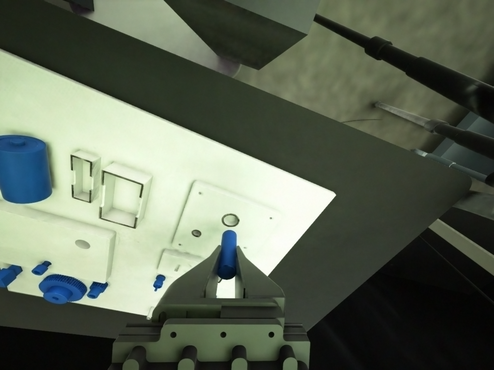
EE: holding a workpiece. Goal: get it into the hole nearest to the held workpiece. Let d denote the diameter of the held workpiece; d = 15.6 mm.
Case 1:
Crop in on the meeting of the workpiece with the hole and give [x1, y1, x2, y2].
[160, 200, 280, 320]
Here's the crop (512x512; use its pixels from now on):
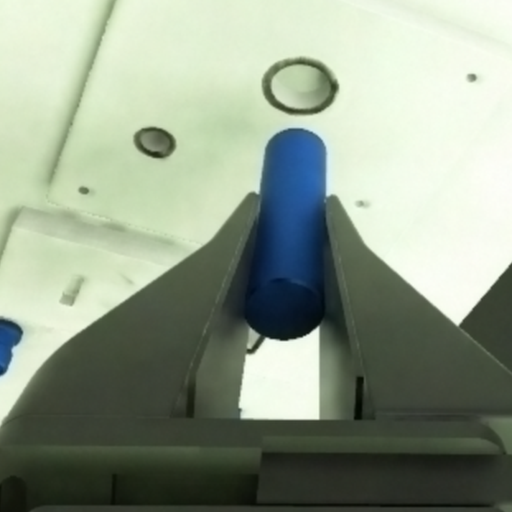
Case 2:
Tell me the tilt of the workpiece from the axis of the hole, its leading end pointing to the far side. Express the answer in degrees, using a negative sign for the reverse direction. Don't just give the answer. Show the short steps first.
If it were straight, the workpiece would be seen about 46° from end-on
It's seen about 36° from end-on
Its rear end leans 46 - 36 = 10° to the near side, so its leading end points to the far side
=> +10
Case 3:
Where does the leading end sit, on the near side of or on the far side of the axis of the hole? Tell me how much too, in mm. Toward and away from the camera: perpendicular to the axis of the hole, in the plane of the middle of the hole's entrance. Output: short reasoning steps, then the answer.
Leading end at (295, 153), hole at (300, 88)
Gap along the axis ≈ 29.6 mm
Pushed straight in, it lands at (302, 75)
Its miss has a component of 12.8 px to the near side
Scale that way ≈ 2.67 px/mm
Offset = 12.8 / 2.67 = 4.8 mm
=> Near side, 4.8 mm
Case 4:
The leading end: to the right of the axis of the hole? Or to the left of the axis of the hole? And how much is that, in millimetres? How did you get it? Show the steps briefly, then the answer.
Leading end at (295, 153), hole at (300, 88)
Gap along the axis ≈ 29.6 mm
Pushed straight in, it lands at (302, 75)
Its miss has a component of 0.9 px right
Scale that way ≈ 3.49 px/mm
Offset = 0.9 / 3.49 = 0.3 mm
=> Right, 0.3 mm
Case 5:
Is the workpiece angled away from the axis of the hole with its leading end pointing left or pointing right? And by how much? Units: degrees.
0°
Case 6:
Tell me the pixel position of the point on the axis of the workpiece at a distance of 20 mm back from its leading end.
(291, 207)
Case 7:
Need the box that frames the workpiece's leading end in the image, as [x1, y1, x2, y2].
[264, 126, 326, 178]
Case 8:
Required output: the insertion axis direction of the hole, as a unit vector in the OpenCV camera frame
[-0.02, -0.50, 0.86]
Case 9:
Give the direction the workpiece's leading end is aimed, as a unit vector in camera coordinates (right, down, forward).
[-0.05, -0.35, 0.94]
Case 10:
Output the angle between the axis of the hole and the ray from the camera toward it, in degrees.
42°
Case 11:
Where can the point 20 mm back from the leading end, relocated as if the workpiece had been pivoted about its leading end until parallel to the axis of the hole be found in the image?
(290, 218)
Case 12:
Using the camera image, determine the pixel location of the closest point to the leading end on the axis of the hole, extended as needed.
(293, 166)
